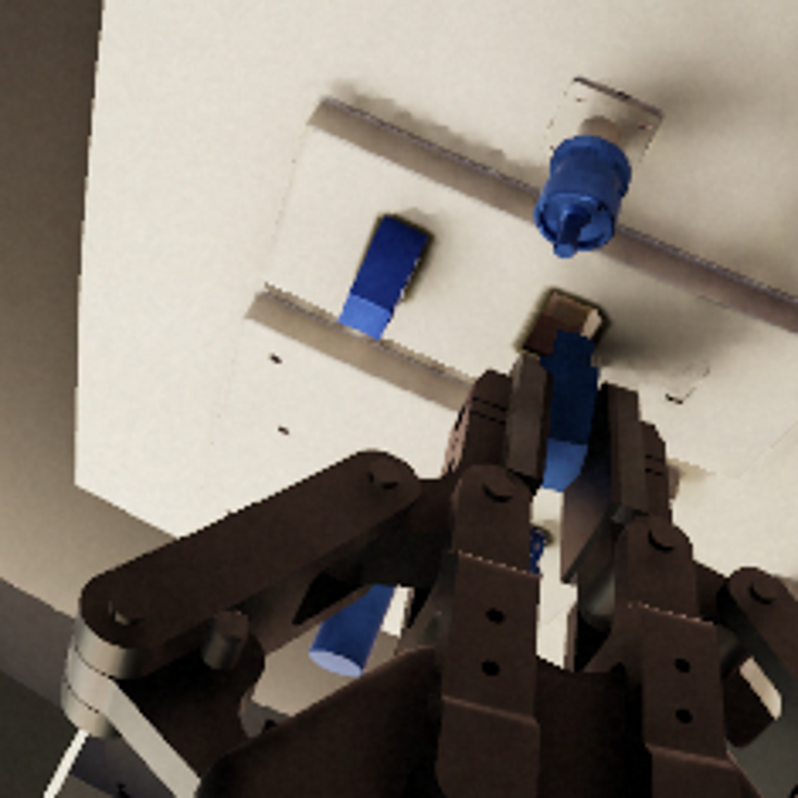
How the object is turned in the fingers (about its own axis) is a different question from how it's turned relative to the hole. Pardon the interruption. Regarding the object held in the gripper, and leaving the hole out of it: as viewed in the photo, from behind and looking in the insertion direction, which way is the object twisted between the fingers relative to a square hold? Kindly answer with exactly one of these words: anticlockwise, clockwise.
anticlockwise
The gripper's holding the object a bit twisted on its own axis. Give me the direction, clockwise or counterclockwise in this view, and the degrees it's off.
Counterclockwise, 14°
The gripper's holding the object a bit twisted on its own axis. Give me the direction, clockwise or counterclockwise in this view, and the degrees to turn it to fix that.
Clockwise, 14°
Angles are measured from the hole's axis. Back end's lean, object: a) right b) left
a
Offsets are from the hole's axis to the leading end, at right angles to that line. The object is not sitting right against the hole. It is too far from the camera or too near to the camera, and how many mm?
Too far from the camera, by 2.8 mm.
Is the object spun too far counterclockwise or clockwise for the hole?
Counterclockwise
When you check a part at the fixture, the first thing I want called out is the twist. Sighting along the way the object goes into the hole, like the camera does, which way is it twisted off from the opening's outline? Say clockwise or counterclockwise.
counterclockwise
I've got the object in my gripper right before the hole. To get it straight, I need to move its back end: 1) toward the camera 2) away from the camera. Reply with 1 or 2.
1
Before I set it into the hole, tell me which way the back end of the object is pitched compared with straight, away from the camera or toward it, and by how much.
Away from the camera by 6°
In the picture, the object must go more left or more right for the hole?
More left
